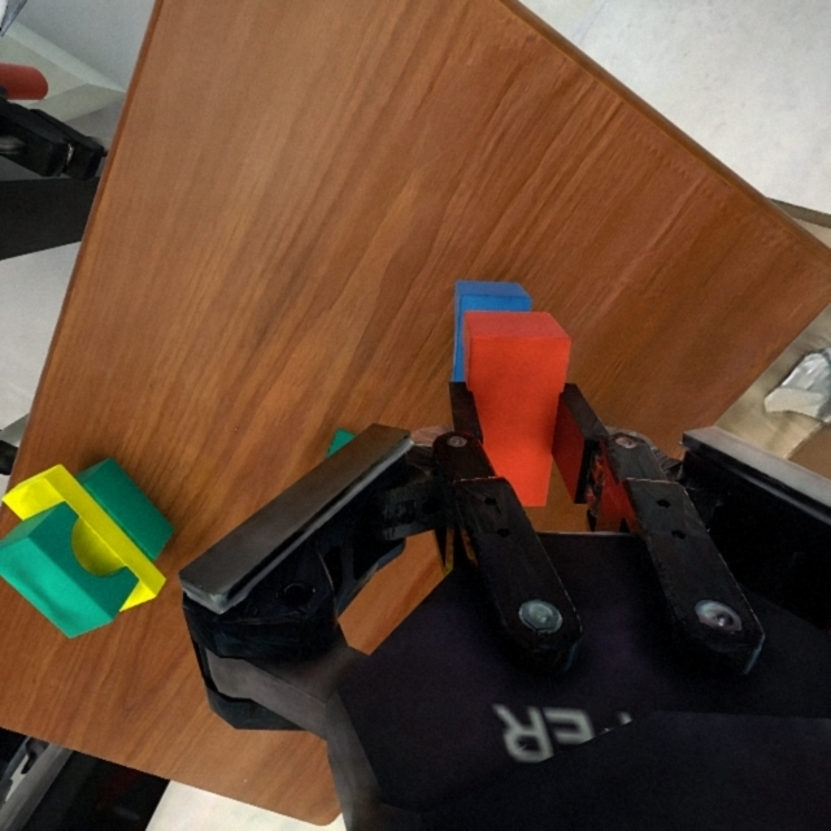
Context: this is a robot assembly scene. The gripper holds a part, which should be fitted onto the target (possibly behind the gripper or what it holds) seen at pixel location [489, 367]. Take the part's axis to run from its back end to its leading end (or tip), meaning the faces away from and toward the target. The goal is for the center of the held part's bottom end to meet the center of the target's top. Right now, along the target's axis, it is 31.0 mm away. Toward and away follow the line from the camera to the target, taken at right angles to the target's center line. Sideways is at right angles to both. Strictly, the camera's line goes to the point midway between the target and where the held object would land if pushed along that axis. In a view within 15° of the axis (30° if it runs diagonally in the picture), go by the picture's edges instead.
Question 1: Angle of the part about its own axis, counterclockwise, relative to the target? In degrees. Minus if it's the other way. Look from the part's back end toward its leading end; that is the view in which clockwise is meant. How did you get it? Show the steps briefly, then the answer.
Across its leading end, its midline runs from (458, 390) to (538, 392)
Matched to the target, that would run from (458, 390) to (538, 393)
So it's rolled about 1° counterclockwise
Answer: 1
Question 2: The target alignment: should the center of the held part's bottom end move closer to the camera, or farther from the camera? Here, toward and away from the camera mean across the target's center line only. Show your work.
Leading end at (498, 391), target at (489, 367)
Gap along the axis ≈ 31.0 mm
Pushed straight on, it lands at (487, 362)
Its miss has a component of 5.7 px closer to the camera
Scale that way ≈ 2.21 px/mm
Offset = 5.7 / 2.21 = 2.6 mm
Answer: farther
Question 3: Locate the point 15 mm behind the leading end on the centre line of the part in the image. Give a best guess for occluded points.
(504, 409)
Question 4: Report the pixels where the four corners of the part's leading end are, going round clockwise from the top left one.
(463, 309), (549, 311), (529, 462), (454, 461)
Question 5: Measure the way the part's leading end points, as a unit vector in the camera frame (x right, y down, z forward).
[0.01, -0.44, 0.90]
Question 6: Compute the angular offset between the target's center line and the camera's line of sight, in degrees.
22
